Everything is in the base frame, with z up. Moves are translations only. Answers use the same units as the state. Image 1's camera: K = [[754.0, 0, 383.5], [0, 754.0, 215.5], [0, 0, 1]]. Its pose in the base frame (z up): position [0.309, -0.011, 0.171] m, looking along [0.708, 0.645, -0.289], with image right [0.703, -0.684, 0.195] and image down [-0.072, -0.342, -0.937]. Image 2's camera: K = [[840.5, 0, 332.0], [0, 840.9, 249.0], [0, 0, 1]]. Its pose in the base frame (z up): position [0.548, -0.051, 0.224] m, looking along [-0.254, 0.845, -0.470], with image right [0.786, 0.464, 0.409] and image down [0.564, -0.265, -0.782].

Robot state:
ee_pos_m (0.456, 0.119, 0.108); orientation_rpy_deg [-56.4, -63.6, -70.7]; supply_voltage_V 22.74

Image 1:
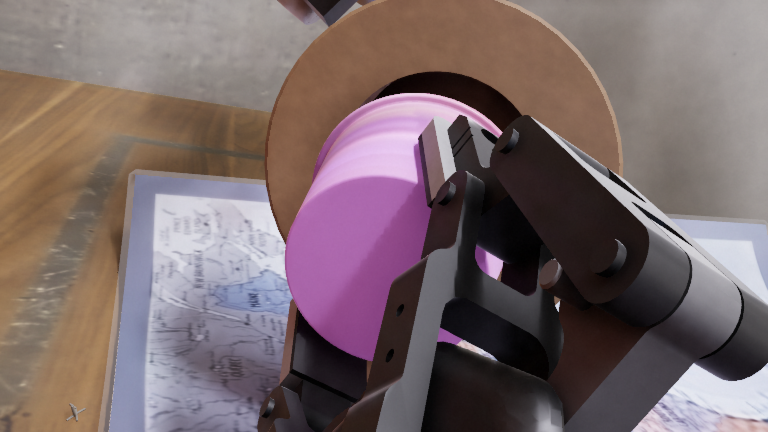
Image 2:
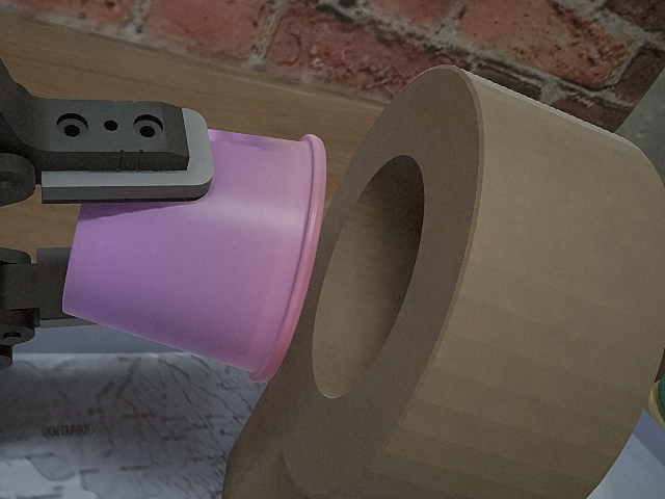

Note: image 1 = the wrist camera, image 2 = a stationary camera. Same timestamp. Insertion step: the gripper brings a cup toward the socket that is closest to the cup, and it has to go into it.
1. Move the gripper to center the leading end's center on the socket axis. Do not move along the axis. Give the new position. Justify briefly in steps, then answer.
Now at (0.456, 0.119, 0.108)
Move by (0.001, -0.002, 0.004)
x: 0.456 + 0.001 = 0.457
y: 0.119 - 0.002 = 0.117
z: 0.108 + 0.004 = 0.112
=> (0.457, 0.117, 0.112)
